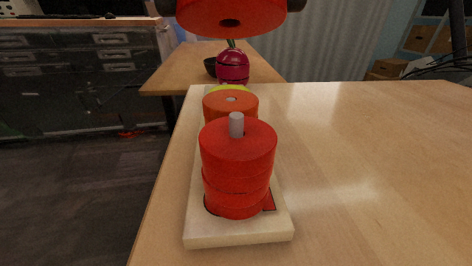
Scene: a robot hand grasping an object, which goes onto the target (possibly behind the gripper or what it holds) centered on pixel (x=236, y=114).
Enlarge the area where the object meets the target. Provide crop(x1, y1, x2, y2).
crop(110, 0, 310, 200)
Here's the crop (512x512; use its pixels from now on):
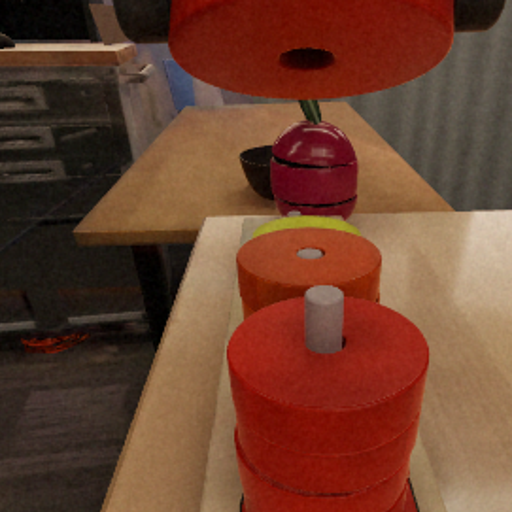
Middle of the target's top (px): (324, 292)
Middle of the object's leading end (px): (311, 60)
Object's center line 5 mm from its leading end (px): (310, 19)
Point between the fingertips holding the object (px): (309, 43)
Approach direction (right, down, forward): [-0.01, 0.83, 0.55]
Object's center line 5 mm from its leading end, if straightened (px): (311, 15)
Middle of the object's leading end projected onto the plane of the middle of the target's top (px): (312, 287)

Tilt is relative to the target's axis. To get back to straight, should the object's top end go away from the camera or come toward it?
Toward

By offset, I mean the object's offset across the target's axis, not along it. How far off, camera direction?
1.8 mm too far from the camera.

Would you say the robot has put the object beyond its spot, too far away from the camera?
Yes

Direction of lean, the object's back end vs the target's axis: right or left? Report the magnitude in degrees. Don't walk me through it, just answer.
2° left
